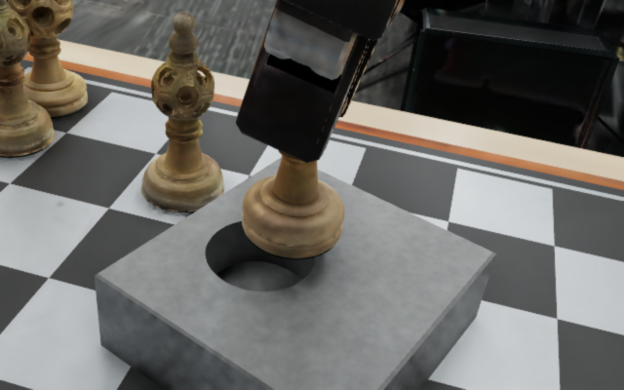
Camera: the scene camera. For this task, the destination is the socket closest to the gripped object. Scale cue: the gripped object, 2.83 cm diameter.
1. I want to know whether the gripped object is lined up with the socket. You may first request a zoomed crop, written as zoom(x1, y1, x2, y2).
zoom(130, 50, 420, 340)
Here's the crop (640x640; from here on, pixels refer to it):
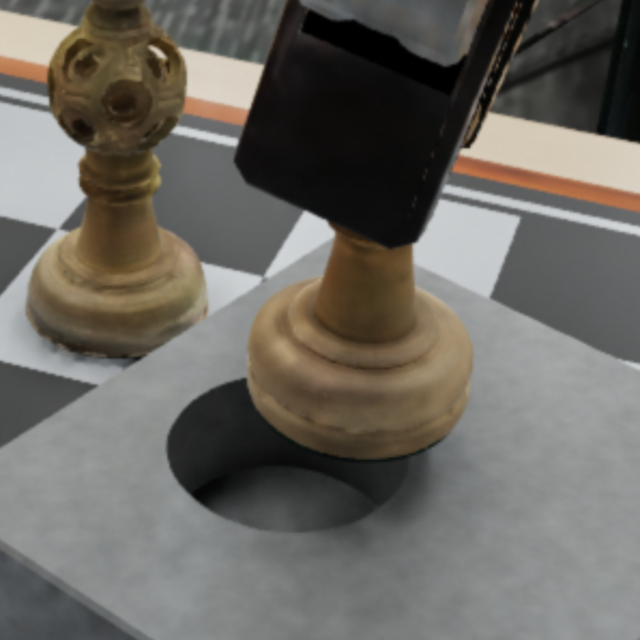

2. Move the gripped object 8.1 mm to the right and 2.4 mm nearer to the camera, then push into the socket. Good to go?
No. That move goes the wrong way. Shift the gripped object 8.1 mm to the left and 2.4 mm nearer to the camera. Then push it straight in.

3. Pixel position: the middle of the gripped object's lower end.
[356, 392]

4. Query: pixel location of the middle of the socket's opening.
[287, 448]

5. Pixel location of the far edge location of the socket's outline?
[296, 374]

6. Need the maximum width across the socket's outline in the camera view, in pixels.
242

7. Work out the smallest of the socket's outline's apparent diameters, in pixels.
157

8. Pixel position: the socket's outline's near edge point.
[277, 532]

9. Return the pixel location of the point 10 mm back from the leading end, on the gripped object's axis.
[364, 328]

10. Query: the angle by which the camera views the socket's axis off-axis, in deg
50

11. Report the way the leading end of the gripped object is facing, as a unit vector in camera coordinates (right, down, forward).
[-0.11, 0.82, 0.56]

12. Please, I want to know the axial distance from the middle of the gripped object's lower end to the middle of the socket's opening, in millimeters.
8.1

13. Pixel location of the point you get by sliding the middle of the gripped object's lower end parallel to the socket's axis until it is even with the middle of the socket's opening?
[351, 441]
